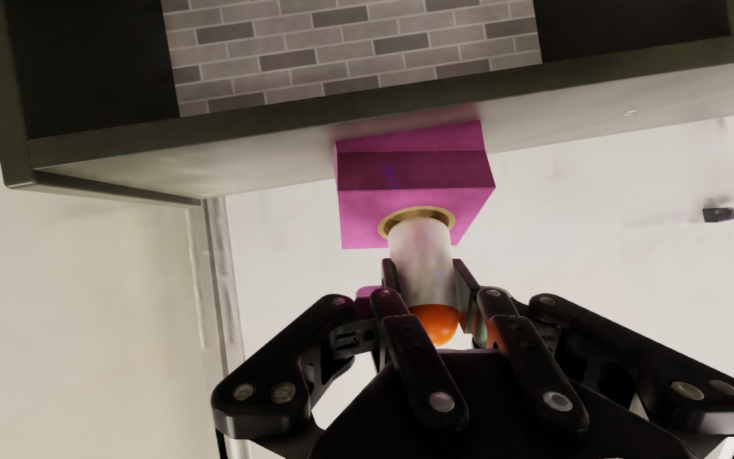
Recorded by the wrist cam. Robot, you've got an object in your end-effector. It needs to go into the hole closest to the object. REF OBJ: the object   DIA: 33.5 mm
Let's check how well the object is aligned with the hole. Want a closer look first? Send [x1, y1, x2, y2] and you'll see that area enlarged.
[350, 190, 530, 370]
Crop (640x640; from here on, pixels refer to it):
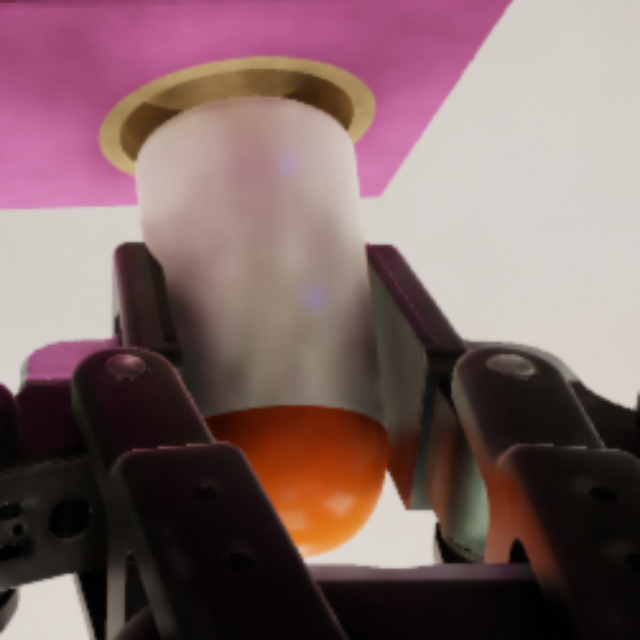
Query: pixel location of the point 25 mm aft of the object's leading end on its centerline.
[258, 297]
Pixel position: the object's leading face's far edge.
[248, 203]
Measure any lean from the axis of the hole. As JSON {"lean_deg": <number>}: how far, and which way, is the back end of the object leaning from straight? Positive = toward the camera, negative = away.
{"lean_deg": 6}
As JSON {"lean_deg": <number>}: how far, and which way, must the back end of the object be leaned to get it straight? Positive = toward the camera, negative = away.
{"lean_deg": -6}
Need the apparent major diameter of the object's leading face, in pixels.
211
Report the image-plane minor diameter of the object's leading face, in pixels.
113
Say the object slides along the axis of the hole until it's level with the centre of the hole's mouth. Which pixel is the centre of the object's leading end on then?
[238, 129]
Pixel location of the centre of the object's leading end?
[241, 151]
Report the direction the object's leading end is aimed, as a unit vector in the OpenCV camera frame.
[-0.01, -0.83, 0.55]
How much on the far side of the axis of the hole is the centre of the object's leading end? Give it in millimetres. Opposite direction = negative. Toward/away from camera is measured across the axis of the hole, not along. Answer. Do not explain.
0.3
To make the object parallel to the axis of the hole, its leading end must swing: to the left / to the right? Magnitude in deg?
1° left
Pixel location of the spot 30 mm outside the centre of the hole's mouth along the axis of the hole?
[261, 311]
